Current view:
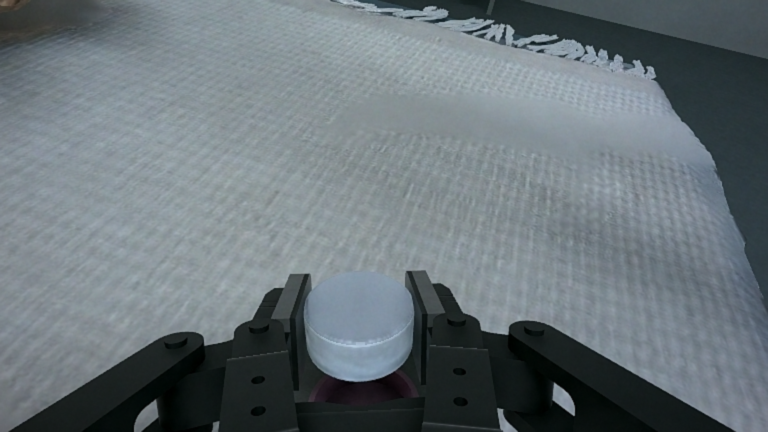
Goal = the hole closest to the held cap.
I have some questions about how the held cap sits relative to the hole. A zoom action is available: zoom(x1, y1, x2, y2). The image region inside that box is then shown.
zoom(250, 232, 450, 432)
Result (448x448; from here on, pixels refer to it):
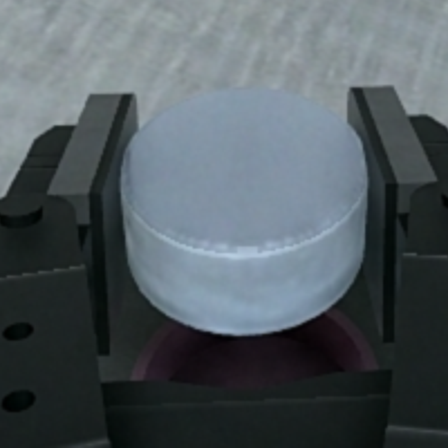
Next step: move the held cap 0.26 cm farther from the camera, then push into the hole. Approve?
No. That move goes the wrong way. Shift the held cap 0.26 cm closer to the camera. Then slide it straight in.
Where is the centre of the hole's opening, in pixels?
(254, 383)
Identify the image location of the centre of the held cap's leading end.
(246, 244)
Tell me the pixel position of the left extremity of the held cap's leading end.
(127, 251)
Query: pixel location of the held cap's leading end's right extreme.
(363, 237)
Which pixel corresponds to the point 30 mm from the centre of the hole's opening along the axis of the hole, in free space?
(246, 243)
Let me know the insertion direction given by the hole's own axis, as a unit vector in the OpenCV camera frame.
[0.02, 0.88, 0.48]
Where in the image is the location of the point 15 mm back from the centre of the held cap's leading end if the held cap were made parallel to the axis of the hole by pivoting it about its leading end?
(241, 164)
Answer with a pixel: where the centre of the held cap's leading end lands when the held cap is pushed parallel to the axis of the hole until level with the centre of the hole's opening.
(254, 369)
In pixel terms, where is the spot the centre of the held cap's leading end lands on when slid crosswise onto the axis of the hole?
(247, 257)
